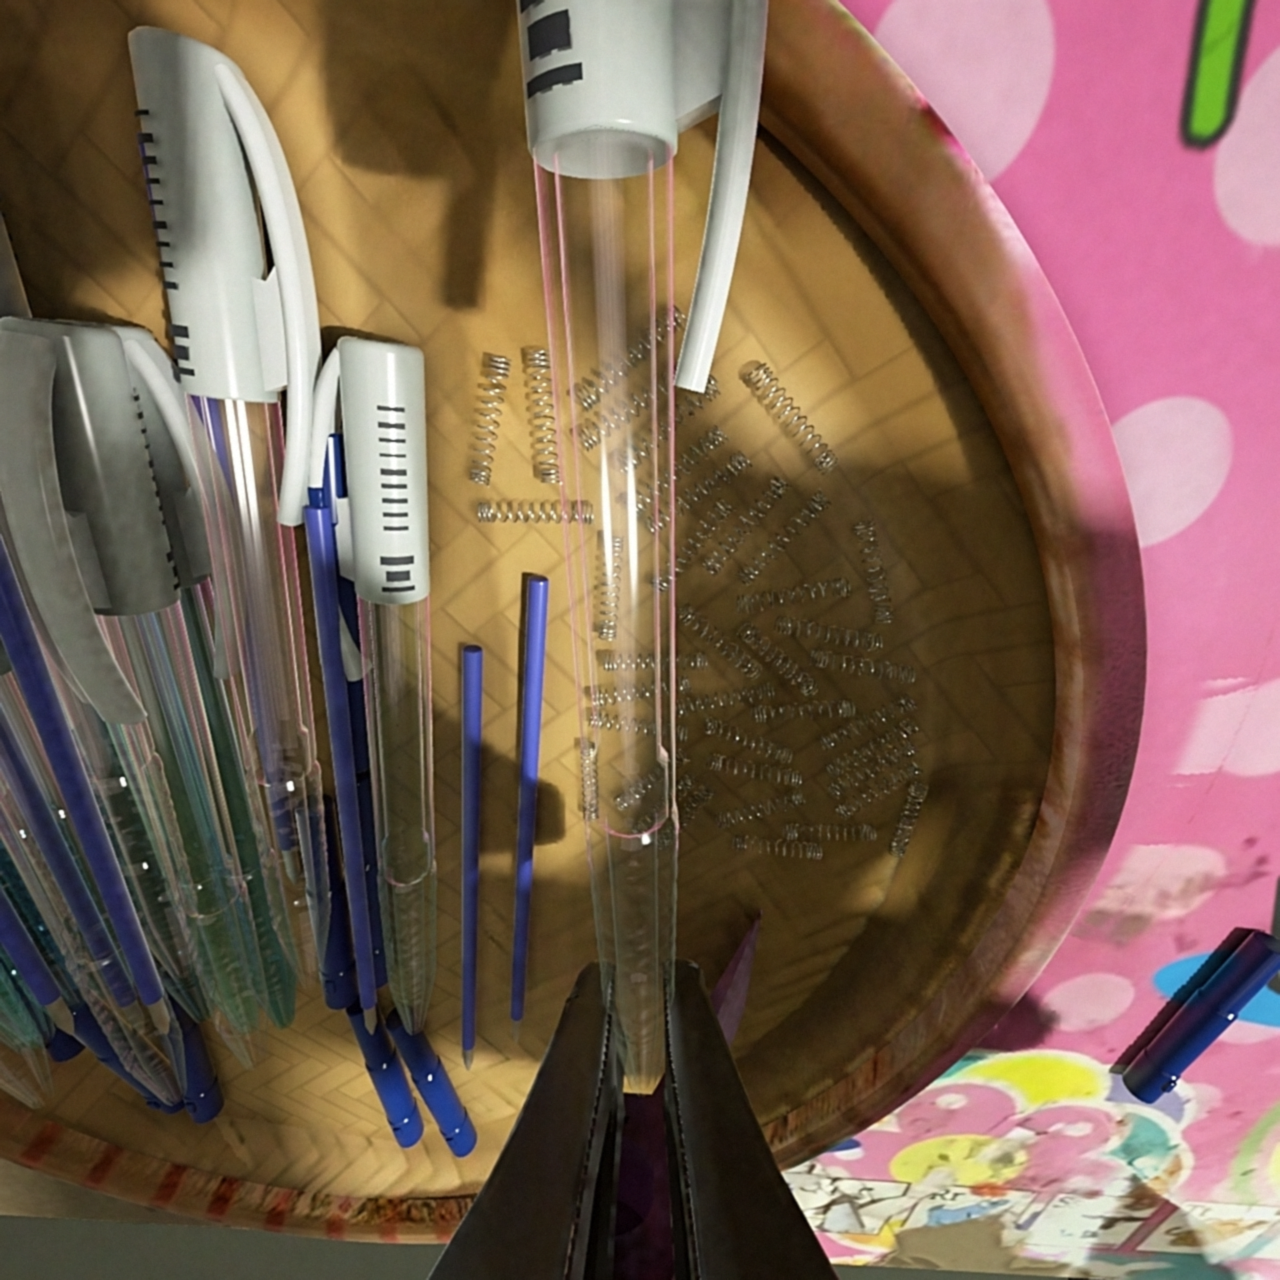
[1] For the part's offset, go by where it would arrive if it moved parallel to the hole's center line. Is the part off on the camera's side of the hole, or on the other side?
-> the other side
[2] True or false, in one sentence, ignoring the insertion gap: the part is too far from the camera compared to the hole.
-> True, it is too far from the camera.
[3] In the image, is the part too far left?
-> No
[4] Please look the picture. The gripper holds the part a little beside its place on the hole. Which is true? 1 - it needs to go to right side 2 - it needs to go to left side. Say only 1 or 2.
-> 2
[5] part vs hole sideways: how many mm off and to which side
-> 2.9 mm, right
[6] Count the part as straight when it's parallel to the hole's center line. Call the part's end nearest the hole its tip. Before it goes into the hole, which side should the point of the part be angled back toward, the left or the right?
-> It should be angled back toward the left.
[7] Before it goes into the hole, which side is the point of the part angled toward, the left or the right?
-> It's angled toward the right.
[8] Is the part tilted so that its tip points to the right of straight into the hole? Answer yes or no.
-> yes
